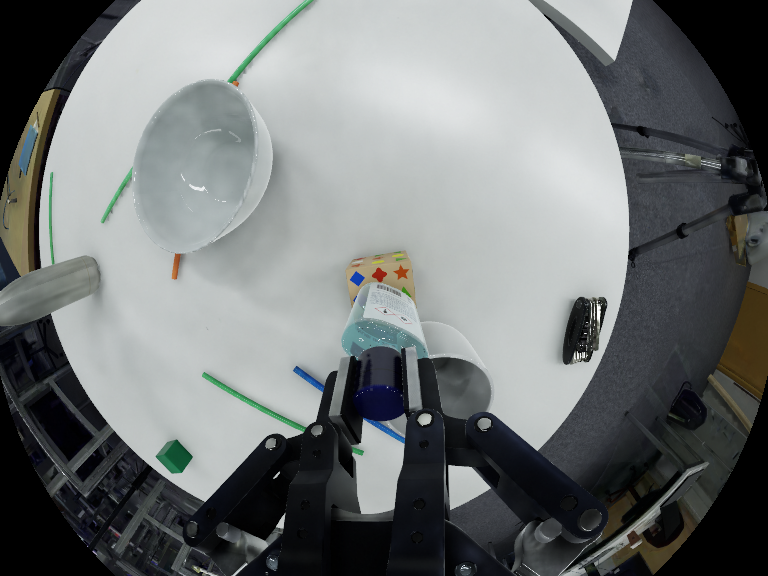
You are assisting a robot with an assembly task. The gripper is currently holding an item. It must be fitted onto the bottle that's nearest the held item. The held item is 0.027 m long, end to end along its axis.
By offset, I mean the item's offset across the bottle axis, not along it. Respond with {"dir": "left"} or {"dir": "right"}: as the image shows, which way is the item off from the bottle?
{"dir": "left"}
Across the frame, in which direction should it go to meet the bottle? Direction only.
right
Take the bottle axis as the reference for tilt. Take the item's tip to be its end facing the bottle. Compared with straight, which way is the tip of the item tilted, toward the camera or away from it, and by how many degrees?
Toward the camera, 11°
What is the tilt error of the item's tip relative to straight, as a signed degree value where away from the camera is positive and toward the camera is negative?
-11°
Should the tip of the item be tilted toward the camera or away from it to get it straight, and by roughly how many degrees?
Away from the camera, 11°
